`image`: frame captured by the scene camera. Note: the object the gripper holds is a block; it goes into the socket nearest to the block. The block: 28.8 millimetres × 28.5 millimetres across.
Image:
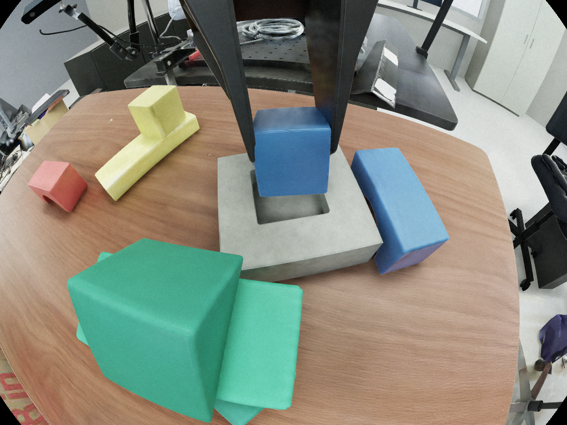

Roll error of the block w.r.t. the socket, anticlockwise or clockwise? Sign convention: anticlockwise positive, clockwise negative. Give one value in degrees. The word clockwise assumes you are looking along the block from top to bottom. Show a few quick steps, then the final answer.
Across its bottom, its midline runs from (261, 179) to (322, 175)
Matched to the socket, that would run from (261, 181) to (321, 173)
So it's rolled about 9° clockwise
Final answer: -9
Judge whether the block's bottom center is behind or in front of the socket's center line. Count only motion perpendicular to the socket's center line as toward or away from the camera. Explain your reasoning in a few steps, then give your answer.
Bottom at (292, 177), socket at (287, 189)
Gap along the axis ≈ 5.5 mm
Pushed straight in, it lands at (291, 184)
Its miss has a component of 4.9 px away from the viewer
Scale that way ≈ 1.63 px/mm
Offset = 4.9 / 1.63 = 3.0 mm
Final answer: Behind
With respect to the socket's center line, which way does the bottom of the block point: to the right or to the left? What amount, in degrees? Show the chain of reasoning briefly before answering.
Bottom at (292, 177)
20 mm back along its center line: (290, 137)
If it were straight, that would be at (292, 144)
The difference has a component of 2.4 px to the left
At about 2.46 px/mm, that's 2.4 / 2.46 = 1.0 mm
Its top leans asin(1.0 / 20) = 3° that way, so its bottom points to the right
Final answer: 3 degrees right
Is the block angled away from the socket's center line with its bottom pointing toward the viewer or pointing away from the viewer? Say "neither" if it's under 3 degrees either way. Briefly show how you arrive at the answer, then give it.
If it were straight, the block would be seen about 41° from end-on
It's seen about 56° from end-on
Its top leans 56 - 41 = 15° away from the viewer, so its bottom points toward the viewer
Final answer: Toward
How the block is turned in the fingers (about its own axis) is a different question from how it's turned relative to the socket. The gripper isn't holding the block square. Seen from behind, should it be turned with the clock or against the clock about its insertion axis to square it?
It should be turned against the clock.
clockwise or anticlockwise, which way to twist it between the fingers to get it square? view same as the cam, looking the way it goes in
anticlockwise
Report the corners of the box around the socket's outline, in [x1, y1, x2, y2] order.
[249, 161, 330, 225]
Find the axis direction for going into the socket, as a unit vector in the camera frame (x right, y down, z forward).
[0.02, 0.54, 0.84]
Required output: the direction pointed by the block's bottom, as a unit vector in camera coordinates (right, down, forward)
[0.06, 0.74, 0.67]
